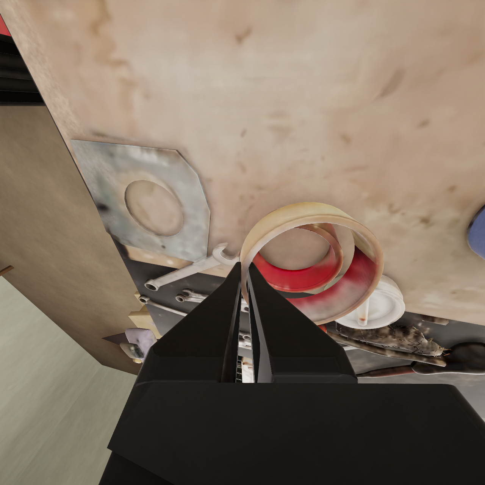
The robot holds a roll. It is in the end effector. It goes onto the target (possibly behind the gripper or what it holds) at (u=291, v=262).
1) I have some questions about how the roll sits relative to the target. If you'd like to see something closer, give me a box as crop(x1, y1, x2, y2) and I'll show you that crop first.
crop(180, 120, 400, 340)
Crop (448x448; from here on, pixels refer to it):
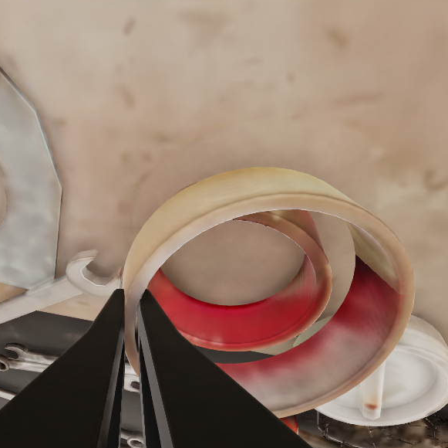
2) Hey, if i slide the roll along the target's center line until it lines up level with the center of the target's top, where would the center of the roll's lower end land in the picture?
x=241, y=256
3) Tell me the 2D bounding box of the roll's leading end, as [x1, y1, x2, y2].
[122, 166, 368, 371]
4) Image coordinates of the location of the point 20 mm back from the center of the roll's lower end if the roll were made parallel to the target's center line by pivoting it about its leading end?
x=244, y=327
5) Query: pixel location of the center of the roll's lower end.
x=242, y=284
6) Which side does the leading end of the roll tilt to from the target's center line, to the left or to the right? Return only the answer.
left
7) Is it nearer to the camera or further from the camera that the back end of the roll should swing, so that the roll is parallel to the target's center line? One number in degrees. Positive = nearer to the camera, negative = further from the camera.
-6
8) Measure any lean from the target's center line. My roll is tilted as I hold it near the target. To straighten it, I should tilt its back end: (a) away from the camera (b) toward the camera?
a
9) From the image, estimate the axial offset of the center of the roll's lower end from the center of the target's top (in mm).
16 mm
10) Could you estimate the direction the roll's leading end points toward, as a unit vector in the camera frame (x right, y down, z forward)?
[0.01, -0.48, 0.88]
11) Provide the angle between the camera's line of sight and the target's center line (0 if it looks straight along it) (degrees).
42 degrees
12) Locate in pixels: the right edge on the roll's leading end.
x=367, y=269
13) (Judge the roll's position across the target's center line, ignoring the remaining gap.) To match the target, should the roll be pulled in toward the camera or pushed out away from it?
Pushed out
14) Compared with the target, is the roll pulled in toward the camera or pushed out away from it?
Pulled in
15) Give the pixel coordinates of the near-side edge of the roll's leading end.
x=238, y=168
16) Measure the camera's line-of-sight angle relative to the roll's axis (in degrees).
38 degrees
